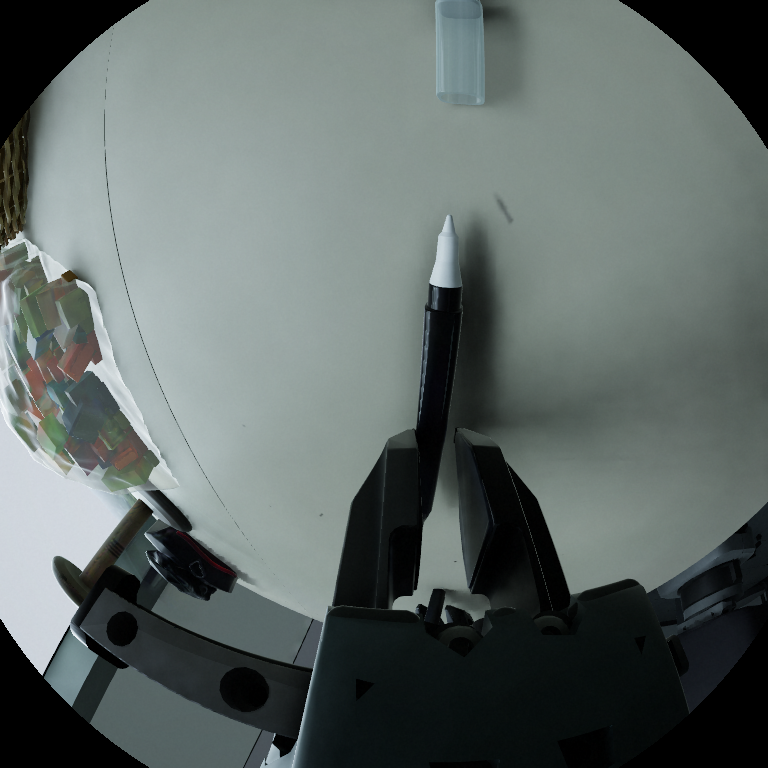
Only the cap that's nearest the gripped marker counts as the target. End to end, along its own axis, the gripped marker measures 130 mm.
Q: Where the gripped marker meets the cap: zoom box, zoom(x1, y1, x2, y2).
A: zoom(320, 0, 680, 360)
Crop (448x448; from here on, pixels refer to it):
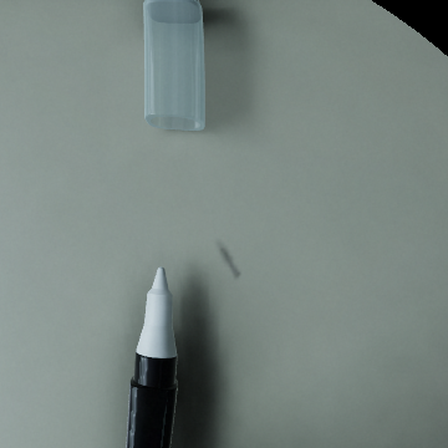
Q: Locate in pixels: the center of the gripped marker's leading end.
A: [161, 266]
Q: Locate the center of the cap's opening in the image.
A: [175, 123]
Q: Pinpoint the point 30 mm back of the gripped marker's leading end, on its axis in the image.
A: [152, 410]
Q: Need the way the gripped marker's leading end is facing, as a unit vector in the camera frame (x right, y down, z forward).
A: [0.00, -0.84, -0.55]
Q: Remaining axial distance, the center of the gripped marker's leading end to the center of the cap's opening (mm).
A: 28.7 mm
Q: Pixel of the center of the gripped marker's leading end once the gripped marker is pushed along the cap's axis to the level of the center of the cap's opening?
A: [166, 122]
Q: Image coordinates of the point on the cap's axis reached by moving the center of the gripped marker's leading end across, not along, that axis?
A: [169, 266]
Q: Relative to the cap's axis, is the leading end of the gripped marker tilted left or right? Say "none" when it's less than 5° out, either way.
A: none
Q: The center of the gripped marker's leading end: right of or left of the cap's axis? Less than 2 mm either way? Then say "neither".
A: neither
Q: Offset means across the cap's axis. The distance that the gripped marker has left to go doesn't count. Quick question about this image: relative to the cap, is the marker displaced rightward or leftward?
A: It's displaced leftward.
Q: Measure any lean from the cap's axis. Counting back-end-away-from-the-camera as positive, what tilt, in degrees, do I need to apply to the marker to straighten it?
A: 4 degrees
